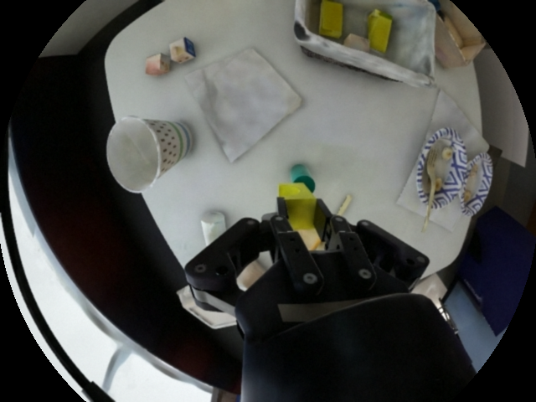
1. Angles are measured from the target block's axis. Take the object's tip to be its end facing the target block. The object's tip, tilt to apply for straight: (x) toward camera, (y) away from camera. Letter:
x
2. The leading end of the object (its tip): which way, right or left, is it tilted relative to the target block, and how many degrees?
Left, 5°
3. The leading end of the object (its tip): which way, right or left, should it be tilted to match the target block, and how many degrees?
Right, 5°
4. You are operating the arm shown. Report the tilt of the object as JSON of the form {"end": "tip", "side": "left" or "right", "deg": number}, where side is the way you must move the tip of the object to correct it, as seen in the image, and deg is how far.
{"end": "tip", "side": "right", "deg": 5}
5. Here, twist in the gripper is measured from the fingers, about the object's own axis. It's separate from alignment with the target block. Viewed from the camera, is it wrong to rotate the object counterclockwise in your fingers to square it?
Yes
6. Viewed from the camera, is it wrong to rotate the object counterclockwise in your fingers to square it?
Yes
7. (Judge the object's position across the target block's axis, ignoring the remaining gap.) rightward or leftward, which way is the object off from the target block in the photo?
leftward
